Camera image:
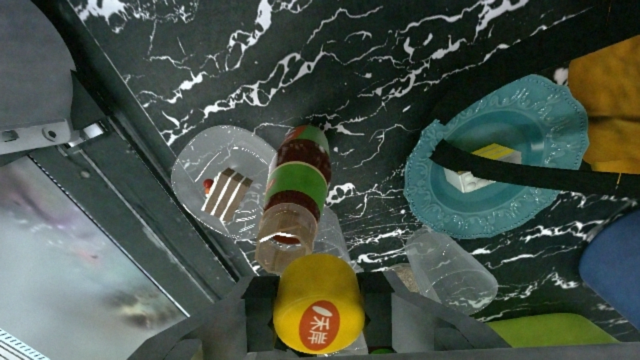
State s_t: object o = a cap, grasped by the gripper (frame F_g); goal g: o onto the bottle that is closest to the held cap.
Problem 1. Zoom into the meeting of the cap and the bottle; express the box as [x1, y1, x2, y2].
[210, 170, 400, 360]
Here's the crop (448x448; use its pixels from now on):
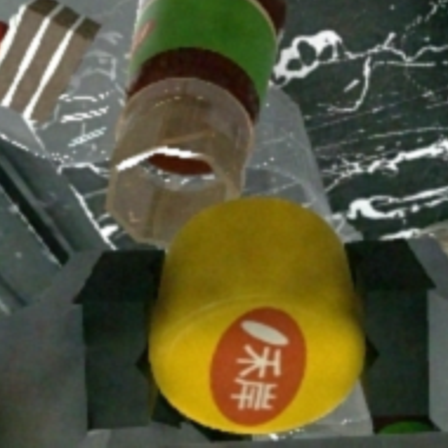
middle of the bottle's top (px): (172, 200)
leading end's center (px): (256, 270)
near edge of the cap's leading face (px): (267, 195)
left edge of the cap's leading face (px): (164, 264)
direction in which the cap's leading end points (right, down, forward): [-0.02, -0.34, 0.94]
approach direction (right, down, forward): [0.00, -0.41, 0.91]
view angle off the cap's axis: 46 degrees
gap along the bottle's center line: 10.9 mm
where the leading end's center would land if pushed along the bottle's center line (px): (256, 221)
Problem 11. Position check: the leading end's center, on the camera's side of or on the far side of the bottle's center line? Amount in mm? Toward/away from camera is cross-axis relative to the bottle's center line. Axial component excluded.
far side, 3.2 mm
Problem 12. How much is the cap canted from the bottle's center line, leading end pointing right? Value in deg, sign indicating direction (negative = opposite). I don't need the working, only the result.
-1
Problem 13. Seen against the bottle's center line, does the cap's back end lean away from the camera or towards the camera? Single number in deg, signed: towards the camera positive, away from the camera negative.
5
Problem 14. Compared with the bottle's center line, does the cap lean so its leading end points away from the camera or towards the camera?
away
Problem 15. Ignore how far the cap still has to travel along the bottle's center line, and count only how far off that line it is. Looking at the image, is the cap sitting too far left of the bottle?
No
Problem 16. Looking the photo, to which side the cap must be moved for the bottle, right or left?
Left
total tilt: 5 degrees
